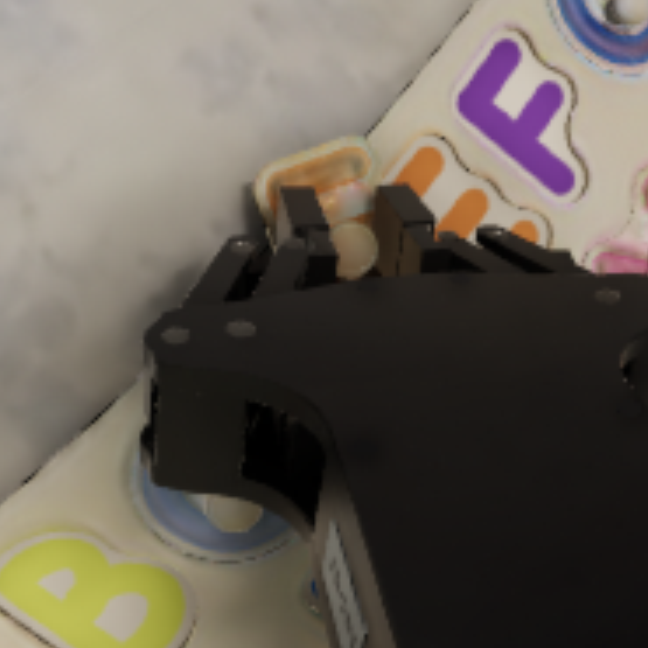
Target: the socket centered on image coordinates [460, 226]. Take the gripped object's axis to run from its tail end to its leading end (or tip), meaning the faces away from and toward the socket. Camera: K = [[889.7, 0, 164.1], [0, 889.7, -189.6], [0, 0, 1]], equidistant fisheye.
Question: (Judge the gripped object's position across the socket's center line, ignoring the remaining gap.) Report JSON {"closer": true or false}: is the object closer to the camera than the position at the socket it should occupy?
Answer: {"closer": true}
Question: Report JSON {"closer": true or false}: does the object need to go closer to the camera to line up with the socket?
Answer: {"closer": false}
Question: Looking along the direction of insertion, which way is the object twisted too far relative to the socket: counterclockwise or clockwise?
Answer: clockwise
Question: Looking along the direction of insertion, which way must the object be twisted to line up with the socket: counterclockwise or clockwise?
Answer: counterclockwise
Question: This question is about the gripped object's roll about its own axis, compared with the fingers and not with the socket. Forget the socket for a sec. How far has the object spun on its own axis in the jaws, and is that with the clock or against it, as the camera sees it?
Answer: 20.3 degrees against the clock
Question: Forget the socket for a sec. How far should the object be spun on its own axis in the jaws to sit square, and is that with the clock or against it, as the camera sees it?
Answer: 20.3 degrees with the clock
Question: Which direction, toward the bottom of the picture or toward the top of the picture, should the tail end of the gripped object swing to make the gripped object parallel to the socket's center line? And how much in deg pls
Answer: 4.4° down
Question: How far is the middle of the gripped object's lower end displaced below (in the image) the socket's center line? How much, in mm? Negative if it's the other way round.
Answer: 0
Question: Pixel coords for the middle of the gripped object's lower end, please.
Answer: (342, 240)
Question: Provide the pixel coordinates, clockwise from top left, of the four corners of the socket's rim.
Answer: (425, 120), (563, 228), (493, 331), (348, 221)
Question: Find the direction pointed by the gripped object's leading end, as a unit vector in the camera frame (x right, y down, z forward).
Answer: [-0.04, 0.54, 0.84]
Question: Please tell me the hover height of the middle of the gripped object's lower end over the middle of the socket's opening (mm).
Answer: 6
